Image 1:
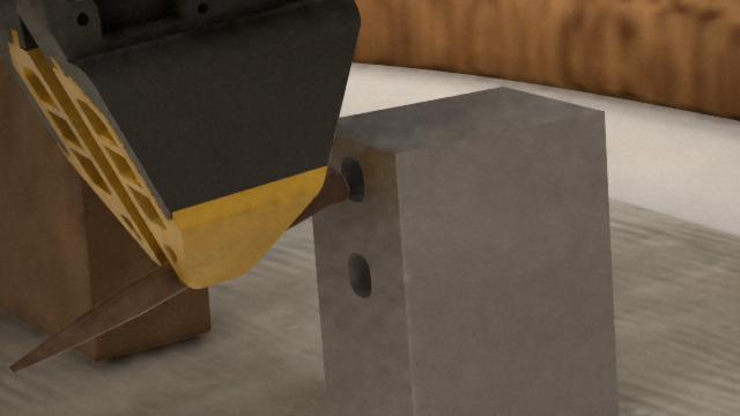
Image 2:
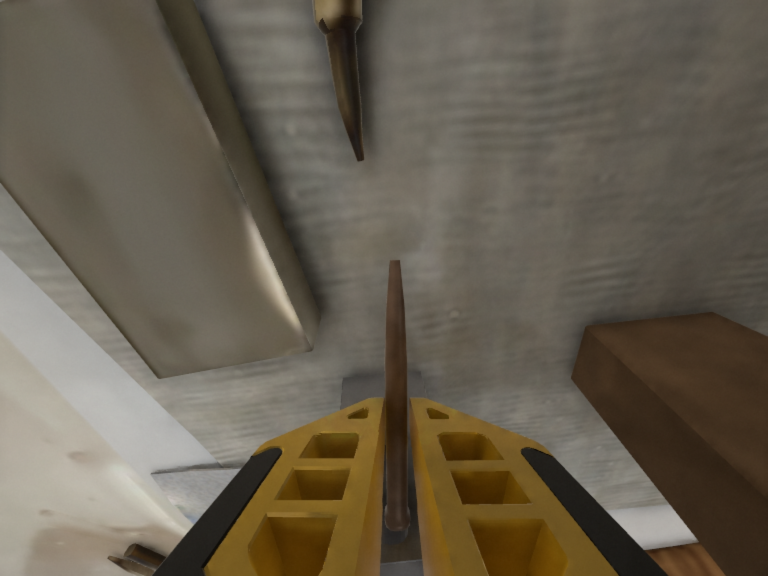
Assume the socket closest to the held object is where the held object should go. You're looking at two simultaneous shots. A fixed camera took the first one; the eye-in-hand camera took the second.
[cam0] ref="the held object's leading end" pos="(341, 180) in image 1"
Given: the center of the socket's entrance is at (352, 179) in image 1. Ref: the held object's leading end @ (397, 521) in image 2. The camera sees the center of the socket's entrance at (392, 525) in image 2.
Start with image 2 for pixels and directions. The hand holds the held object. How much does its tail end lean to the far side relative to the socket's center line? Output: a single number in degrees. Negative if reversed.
18.8
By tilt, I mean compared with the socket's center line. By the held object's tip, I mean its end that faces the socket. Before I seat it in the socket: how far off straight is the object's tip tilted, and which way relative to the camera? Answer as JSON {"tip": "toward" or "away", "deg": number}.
{"tip": "toward", "deg": 18.8}
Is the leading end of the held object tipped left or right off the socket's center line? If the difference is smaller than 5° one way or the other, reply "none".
none
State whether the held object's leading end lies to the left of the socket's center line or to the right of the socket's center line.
Right
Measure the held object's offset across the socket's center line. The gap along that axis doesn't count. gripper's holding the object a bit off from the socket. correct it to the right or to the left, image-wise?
to the left
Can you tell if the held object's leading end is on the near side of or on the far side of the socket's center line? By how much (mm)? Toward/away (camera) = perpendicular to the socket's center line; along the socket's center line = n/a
Far side, 0.2 mm
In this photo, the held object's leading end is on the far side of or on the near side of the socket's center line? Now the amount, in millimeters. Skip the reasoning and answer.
Far side, 0.2 mm
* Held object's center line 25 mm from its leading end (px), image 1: (247, 234)
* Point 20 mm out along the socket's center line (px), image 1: (273, 196)
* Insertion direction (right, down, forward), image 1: [0.86, -0.18, 0.47]
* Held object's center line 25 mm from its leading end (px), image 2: (396, 453)
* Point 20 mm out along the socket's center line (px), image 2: (389, 493)
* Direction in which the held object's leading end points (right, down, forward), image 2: [0.02, 0.98, 0.18]
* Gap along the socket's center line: 1.9 mm
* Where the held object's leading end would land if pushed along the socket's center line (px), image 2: (397, 523)
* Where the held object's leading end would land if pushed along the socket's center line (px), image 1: (348, 179)
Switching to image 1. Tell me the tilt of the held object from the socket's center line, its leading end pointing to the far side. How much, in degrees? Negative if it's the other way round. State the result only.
-7.9
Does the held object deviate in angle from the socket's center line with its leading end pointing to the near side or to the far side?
Near side
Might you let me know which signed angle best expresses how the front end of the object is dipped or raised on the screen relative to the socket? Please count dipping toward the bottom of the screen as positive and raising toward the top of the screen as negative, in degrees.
-17.3°
